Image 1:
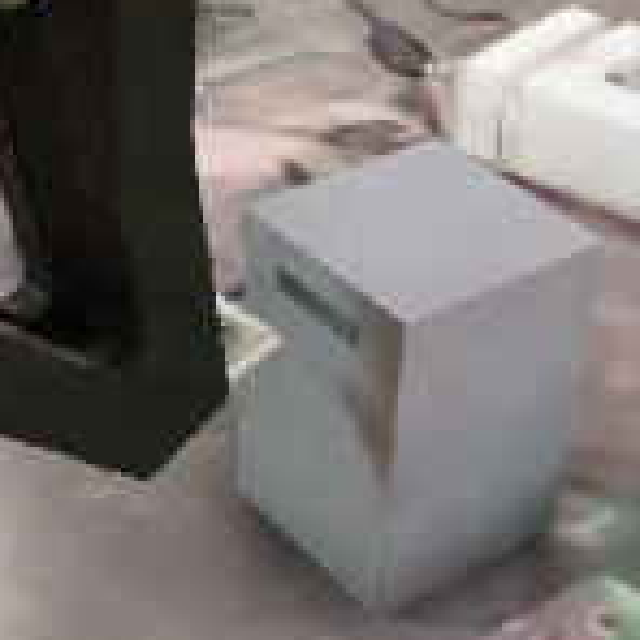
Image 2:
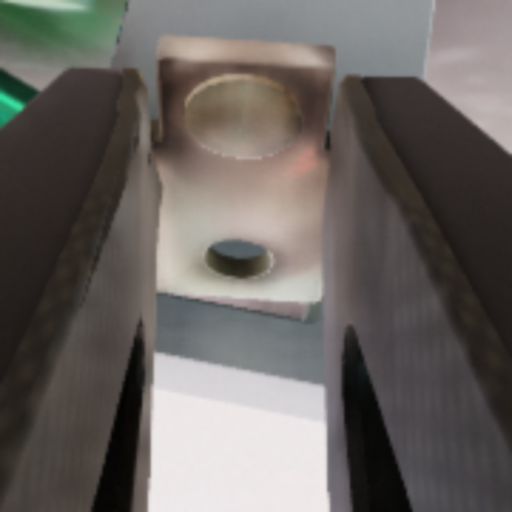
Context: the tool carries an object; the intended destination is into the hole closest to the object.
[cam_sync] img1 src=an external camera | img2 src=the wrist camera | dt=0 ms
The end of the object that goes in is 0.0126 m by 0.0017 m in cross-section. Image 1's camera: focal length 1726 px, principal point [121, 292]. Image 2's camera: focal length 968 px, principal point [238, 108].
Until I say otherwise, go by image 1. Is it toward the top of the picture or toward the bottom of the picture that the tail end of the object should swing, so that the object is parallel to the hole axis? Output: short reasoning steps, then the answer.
Leading end at [246, 316]
10 mm back along its center line: [180, 368]
If it were straight, that would be at [174, 344]
The difference has a component of 24.2 px toward the bottom of the picture
At about 8.83 px/mm, that's 24.2 / 8.83 = 2.7 mm
Its tail end leans asin(2.7 / 10) = 16° that way, so its leading end points toward the top of the picture
Answer: Up

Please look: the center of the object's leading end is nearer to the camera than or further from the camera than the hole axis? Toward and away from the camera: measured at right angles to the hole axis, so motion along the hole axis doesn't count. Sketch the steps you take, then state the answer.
Leading end at [246, 316], hole at [315, 306]
Gap along the axis ≈ 9.6 mm
Pushed straight in, it lands at [312, 289]
Its miss has a component of 2.9 px nearer to the camera
Scale that way ≈ 4.56 px/mm
Offset = 2.9 / 4.56 = 0.6 mm
Answer: Nearer

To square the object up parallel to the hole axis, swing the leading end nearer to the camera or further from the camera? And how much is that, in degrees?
11 degrees further

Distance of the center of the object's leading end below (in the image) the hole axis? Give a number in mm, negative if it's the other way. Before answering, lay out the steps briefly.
Leading end at [246, 316], hole at [315, 306]
Gap along the axis ≈ 9.6 mm
Pushed straight in, it lands at [312, 289]
Its miss has a component of 16.7 px toward the top of the picture
Scale that way ≈ 8.48 px/mm
Offset = 16.7 / 8.48 = 2.0 mm
Answer: -2.0

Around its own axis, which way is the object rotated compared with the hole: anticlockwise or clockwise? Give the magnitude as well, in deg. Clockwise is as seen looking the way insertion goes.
7 degrees anticlockwise
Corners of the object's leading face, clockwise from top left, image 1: [212, 290], [277, 331], [282, 342], [216, 301]
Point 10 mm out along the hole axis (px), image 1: [247, 334]
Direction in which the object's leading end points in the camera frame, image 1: [0.76, -0.59, 0.26]
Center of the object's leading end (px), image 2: [236, 289]
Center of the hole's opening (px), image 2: [230, 288]
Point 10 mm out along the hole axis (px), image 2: [230, 261]
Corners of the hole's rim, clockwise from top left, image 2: [156, 257], [312, 287], [307, 321], [149, 290]
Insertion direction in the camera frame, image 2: [-0.01, 0.38, 0.93]
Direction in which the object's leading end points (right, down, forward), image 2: [-0.02, 0.67, 0.75]
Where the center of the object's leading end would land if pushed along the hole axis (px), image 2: [236, 312]

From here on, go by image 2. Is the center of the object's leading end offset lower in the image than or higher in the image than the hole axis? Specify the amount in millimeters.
2.0 mm lower

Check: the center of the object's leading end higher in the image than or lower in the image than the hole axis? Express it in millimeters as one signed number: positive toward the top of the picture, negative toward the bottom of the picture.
-2.0

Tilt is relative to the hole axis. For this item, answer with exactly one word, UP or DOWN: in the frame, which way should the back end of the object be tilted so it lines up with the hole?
DOWN

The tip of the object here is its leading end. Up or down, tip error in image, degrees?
Down 19°
